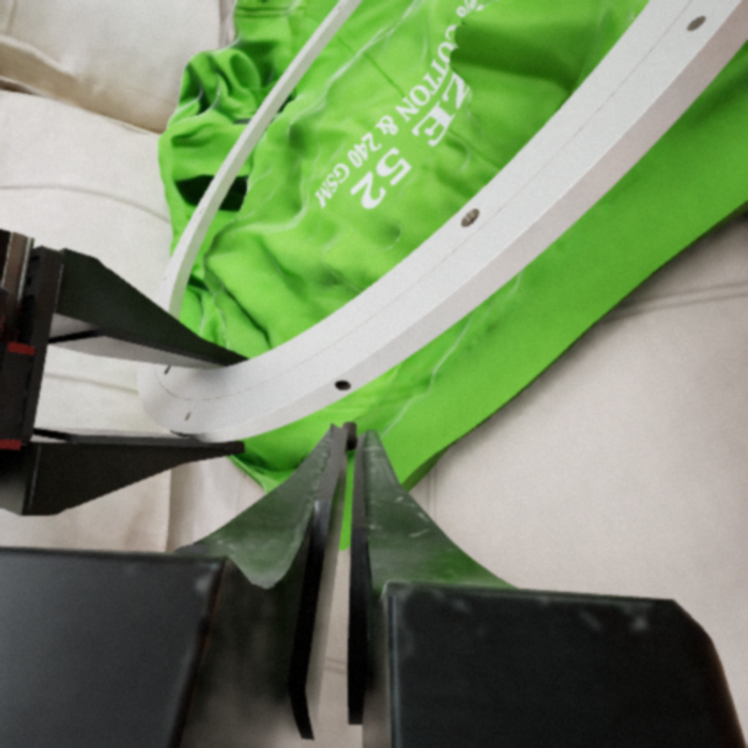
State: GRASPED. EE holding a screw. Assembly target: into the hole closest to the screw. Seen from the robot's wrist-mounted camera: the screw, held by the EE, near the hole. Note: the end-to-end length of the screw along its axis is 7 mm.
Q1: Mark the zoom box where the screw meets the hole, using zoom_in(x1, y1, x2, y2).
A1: zoom_in(270, 360, 420, 510)
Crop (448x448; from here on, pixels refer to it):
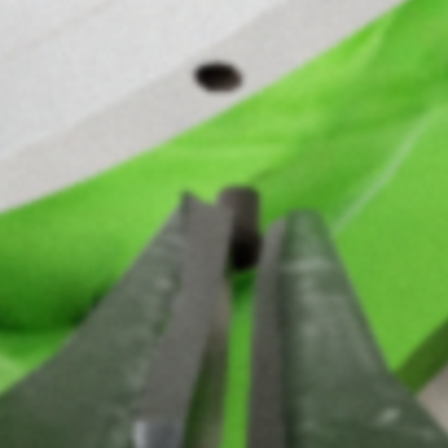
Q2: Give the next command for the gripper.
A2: Swing the screw's rear end 3° left and 11° away from the camera, pivoting on its leading end. Move the screw 3.0 mm left and 6.1 mm toward the camera. Then slide it straight in.
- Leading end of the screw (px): x=238, y=200
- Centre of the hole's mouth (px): x=218, y=77
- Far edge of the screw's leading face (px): x=236, y=217
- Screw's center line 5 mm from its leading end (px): x=237, y=240
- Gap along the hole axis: 9.1 mm
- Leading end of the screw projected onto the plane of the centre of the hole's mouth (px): x=246, y=121
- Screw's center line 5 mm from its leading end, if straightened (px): x=233, y=247
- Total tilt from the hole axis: 12°
